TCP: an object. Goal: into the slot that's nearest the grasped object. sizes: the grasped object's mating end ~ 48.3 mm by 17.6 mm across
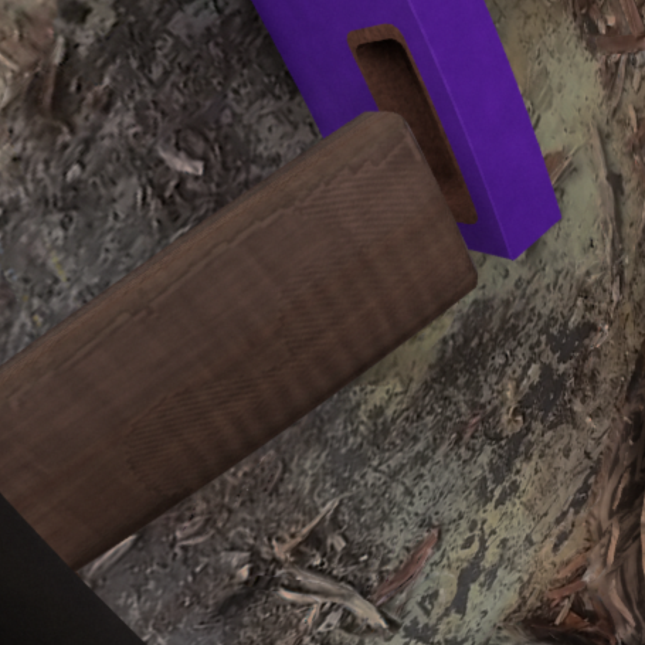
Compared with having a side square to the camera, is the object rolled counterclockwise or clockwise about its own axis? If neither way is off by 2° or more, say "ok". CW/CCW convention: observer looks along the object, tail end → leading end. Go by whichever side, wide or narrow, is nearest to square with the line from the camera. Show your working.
Across its leading end, its midline runs from (386, 108) to (465, 275)
Square to the camera, that would run from (370, 115) to (485, 278)
So it's rolled about 24° clockwise
So: Clockwise
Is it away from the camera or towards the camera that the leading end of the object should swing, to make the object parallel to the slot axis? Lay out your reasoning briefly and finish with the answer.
Leading end at (429, 195)
50 mm back along its center line: (257, 317)
If it were straight, that would be at (266, 319)
The difference has a component of 7.8 px away from the camera
At about 1.2 px/mm, that's 7.8 / 1.2 = 6.5 mm
Its tail end leans asin(6.5 / 50) = 7° that way, so its leading end points towards the camera
So: Away
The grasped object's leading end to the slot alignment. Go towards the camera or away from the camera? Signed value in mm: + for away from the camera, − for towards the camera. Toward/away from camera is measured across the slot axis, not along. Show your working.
Leading end at (429, 195), slot at (413, 127)
Gap along the axis ≈ 19.9 mm
Pushed straight in, it lands at (482, 155)
Its miss has a component of 39.6 px towards the camera
Scale that way ≈ 2.16 px/mm
Offset = 39.6 / 2.16 = 18.3 mm
So: 18.3
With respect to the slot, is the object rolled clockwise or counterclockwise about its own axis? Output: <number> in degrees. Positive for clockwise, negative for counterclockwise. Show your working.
Across its leading end, its midline runs from (386, 108) to (465, 275)
Matched to the slot, that would run from (388, 108) to (463, 275)
So it's rolled about 2° counterclockwise
So: -2
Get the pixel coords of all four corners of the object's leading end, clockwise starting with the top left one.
(369, 108), (405, 109), (485, 284), (448, 268)
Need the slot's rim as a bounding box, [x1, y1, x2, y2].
[351, 37, 473, 213]
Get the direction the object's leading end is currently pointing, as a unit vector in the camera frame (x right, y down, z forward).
[0.82, -0.58, 0.02]
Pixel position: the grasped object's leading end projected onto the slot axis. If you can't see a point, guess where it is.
(361, 164)
